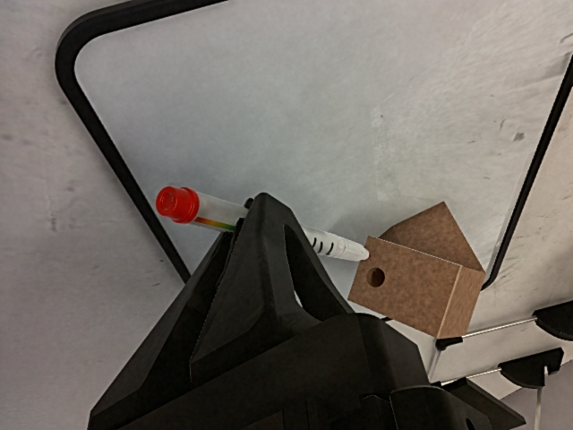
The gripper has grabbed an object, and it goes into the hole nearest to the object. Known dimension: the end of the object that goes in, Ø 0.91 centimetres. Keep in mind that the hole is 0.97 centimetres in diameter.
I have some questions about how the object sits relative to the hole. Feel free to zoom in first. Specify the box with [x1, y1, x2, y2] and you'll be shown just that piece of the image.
[320, 200, 420, 300]
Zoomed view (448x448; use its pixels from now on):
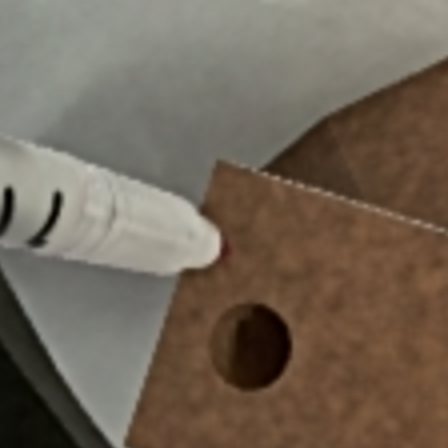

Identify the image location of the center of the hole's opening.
(250, 346)

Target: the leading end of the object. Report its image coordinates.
(225, 250)

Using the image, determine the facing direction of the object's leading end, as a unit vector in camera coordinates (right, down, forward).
[0.54, 0.18, 0.82]

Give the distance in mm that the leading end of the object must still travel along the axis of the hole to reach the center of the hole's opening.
12.8 mm

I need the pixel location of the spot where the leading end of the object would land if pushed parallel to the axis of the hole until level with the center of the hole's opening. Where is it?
(274, 262)
